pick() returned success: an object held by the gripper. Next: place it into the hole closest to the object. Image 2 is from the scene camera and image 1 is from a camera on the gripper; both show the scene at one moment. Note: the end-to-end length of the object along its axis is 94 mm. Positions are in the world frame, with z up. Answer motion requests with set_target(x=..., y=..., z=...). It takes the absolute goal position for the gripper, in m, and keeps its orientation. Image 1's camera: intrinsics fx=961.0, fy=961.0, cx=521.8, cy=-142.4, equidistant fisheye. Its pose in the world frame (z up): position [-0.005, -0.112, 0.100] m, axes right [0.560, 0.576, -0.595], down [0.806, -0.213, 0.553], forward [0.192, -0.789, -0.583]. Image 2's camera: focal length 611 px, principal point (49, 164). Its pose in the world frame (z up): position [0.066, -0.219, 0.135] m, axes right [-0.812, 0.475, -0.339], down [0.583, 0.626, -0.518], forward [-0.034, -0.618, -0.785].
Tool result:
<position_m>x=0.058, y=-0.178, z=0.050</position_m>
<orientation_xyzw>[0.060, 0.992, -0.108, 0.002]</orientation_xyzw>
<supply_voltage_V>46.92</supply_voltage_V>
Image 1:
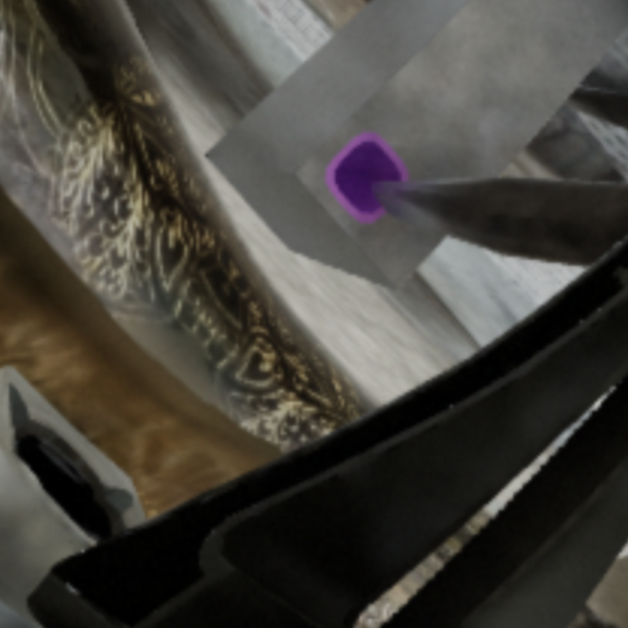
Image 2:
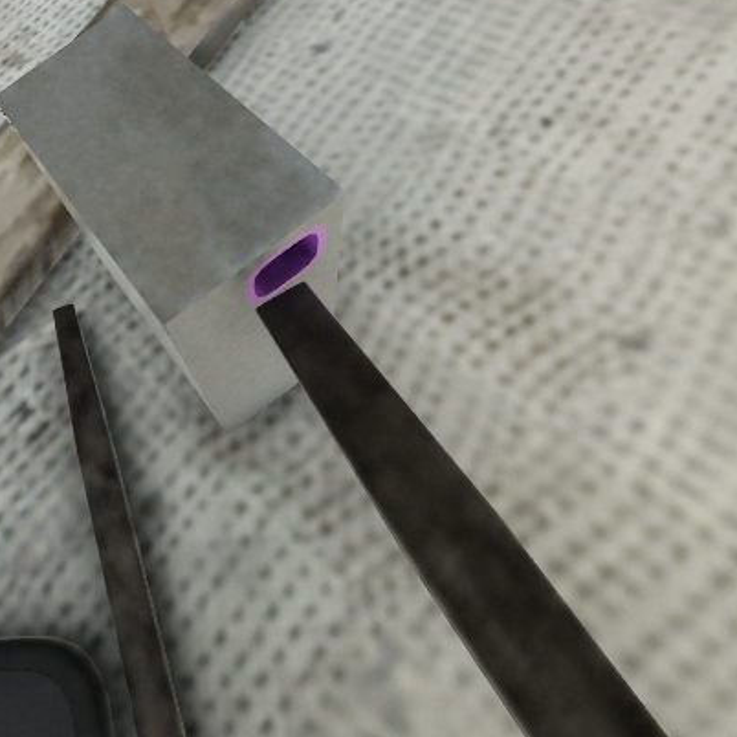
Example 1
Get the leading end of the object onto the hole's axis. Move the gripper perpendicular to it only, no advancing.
set_target(x=0.055, y=-0.178, z=0.049)
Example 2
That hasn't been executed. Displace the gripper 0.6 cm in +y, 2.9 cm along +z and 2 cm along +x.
set_target(x=0.078, y=-0.172, z=0.079)
